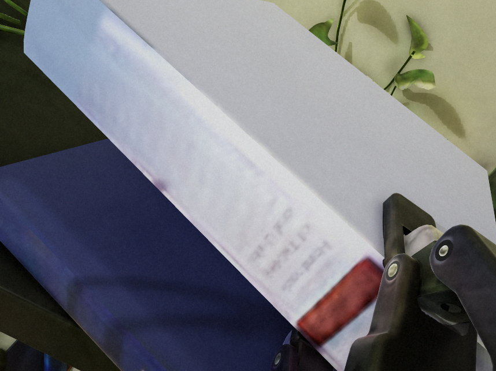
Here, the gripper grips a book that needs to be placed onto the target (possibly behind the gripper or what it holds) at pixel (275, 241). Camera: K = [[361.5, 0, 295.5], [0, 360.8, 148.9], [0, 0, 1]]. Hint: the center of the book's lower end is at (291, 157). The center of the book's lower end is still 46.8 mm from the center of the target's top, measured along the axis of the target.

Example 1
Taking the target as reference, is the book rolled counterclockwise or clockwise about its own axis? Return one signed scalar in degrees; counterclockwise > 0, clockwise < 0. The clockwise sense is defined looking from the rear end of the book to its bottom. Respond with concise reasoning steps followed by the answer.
Across its bottom, its midline runs from (172, 51) to (436, 285)
Matched to the target, that would run from (170, 51) to (436, 284)
So it's rolled about 1° clockwise
=> -1

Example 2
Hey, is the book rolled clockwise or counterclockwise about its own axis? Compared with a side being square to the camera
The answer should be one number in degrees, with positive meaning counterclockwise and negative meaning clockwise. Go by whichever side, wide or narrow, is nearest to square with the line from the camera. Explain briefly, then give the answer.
Across its bottom, its midline runs from (172, 51) to (436, 285)
Square to the camera, that would run from (146, 53) to (436, 260)
So it's rolled about 13° clockwise
=> -13

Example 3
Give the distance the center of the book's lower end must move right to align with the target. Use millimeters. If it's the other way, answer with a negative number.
+20.2

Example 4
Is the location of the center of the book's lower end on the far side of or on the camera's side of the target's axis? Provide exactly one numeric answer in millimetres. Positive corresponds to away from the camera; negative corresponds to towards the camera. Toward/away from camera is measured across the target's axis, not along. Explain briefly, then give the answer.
Bottom at (291, 157), target at (275, 241)
Gap along the axis ≈ 46.8 mm
Pushed straight on, it lands at (262, 206)
Its miss has a component of 23.7 px away from the camera
Scale that way ≈ 0.95 px/mm
Offset = 23.7 / 0.95 = 24.9 mm
=> +24.9

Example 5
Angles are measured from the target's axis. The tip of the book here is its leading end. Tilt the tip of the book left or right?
Right
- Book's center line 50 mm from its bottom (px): (334, 97)
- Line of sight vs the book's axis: 61°
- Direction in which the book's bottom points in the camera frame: [-0.52, 0.72, 0.46]
